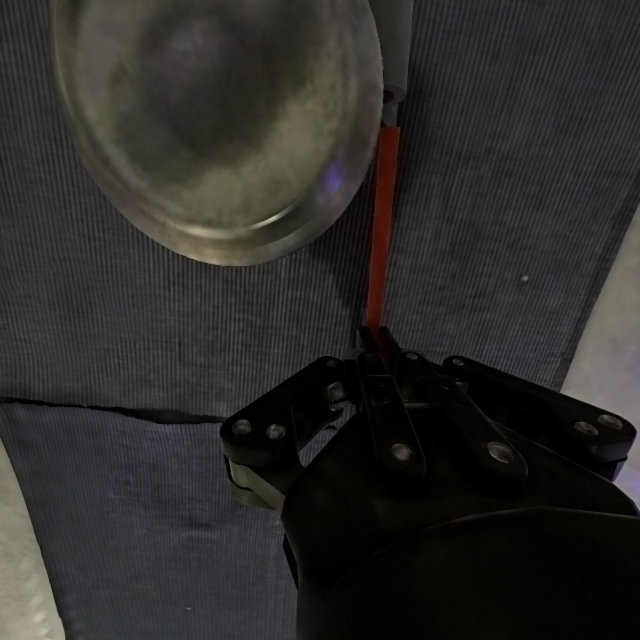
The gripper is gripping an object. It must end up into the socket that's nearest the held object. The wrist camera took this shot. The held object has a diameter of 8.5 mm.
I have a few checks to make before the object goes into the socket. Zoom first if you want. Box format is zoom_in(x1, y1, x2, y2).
zoom_in(350, 90, 480, 220)
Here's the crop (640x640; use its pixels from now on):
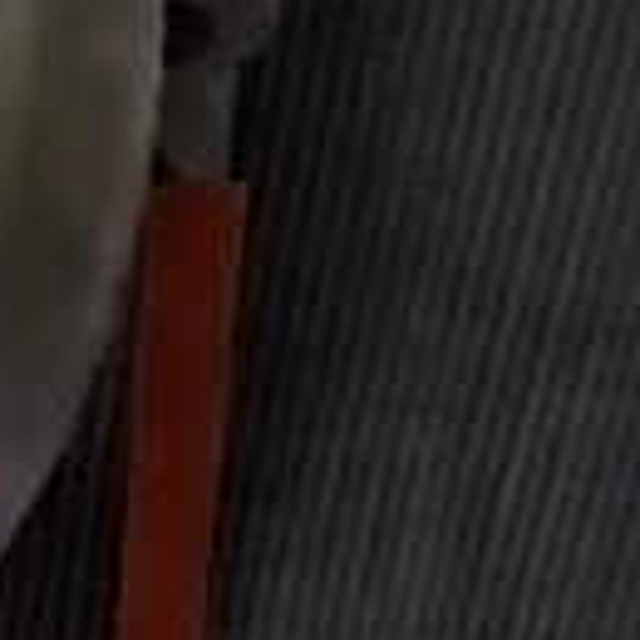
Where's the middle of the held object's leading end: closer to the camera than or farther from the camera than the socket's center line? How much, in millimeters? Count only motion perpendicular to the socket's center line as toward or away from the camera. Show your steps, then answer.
Leading end at (198, 191), socket at (139, 39)
Gap along the axis ≈ 11.4 mm
Pushed straight in, it lands at (207, 42)
Its miss has a component of 10.0 px farther from the camera
Scale that way ≈ 5.17 px/mm
Offset = 10.0 / 5.17 = 1.9 mm
So: 1.9 mm farther
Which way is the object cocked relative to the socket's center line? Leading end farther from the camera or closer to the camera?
Closer
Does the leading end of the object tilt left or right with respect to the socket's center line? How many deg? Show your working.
Leading end at (198, 191)
30 mm back along its center line: (167, 545)
If it were straight, that would be at (175, 543)
The difference has a component of 6.9 px left
At about 10.18 px/mm, that's 6.9 / 10.18 = 0.7 mm
Its rear end leans asin(0.7 / 30) = 1° that way, so its leading end points right
So: 1 degree right
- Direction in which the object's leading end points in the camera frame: [0.00, -0.91, -0.41]
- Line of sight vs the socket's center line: 69 degrees
